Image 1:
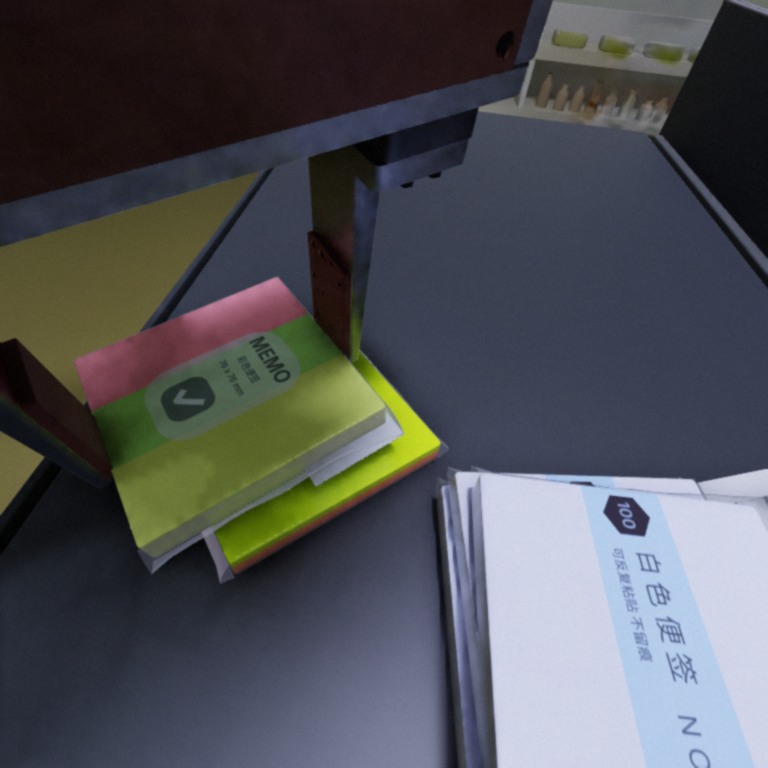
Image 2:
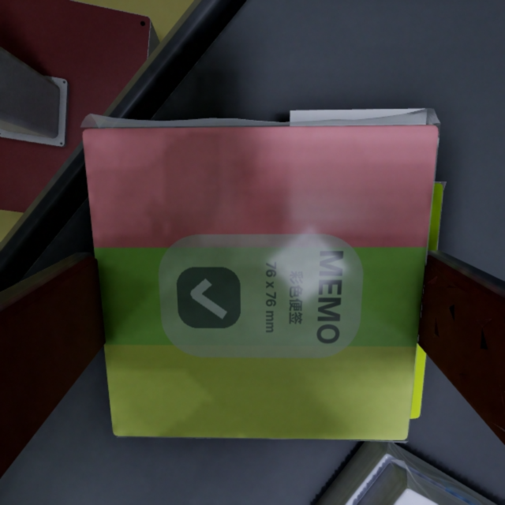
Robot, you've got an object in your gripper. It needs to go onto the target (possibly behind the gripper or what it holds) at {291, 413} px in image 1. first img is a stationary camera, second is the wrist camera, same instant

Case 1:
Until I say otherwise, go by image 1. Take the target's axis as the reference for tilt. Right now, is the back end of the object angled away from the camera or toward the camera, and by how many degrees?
Toward the camera, 3 degrees
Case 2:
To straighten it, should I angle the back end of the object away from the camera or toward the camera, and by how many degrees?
Away from the camera, 3 degrees
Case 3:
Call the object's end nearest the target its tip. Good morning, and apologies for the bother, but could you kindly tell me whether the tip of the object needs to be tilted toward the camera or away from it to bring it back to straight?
Toward
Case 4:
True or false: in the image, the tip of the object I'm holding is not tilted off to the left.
True
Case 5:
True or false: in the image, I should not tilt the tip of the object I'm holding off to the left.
False
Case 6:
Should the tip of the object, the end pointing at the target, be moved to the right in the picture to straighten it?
No
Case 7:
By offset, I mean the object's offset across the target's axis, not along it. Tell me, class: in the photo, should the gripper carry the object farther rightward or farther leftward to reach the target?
It should carry it farther rightward.
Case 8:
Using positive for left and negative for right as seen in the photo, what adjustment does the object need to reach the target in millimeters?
-18.3 mm
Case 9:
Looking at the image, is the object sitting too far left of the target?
Yes
